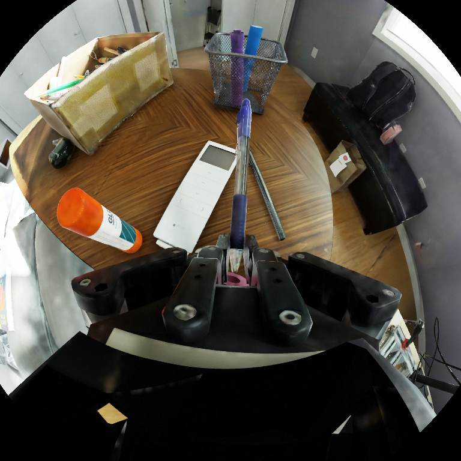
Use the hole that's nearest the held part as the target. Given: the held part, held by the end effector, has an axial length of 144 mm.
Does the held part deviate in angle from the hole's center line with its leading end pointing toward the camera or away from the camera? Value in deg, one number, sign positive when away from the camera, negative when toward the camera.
-5

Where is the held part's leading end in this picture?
[234, 272]

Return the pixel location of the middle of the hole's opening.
[232, 279]

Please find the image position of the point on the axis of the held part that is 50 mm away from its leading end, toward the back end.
[239, 206]

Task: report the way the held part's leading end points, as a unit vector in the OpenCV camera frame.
[-0.07, 1.00, 0.02]

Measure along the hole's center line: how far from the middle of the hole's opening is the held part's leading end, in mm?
4.0 mm

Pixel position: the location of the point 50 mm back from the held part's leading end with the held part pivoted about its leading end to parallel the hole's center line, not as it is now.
[254, 208]

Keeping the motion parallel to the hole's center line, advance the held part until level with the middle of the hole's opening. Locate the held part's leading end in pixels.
[232, 277]
